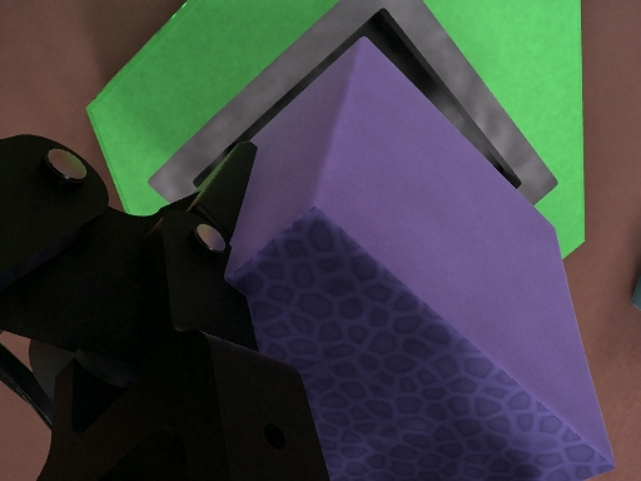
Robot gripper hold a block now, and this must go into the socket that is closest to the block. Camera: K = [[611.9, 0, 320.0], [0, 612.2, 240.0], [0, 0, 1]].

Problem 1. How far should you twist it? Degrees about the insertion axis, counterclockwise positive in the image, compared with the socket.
-6

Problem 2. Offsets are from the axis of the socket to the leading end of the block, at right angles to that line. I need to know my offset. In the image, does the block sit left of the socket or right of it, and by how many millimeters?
Left of it, 6.2 mm

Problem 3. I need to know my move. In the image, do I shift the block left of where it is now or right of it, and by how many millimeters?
Right of it, 6.2 mm

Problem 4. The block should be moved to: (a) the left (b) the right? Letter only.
b

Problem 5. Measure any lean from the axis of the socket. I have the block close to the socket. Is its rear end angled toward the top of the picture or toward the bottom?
Bottom

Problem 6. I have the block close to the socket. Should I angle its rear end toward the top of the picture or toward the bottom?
Top

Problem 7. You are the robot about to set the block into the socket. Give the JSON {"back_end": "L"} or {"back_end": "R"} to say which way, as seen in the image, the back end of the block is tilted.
{"back_end": "L"}
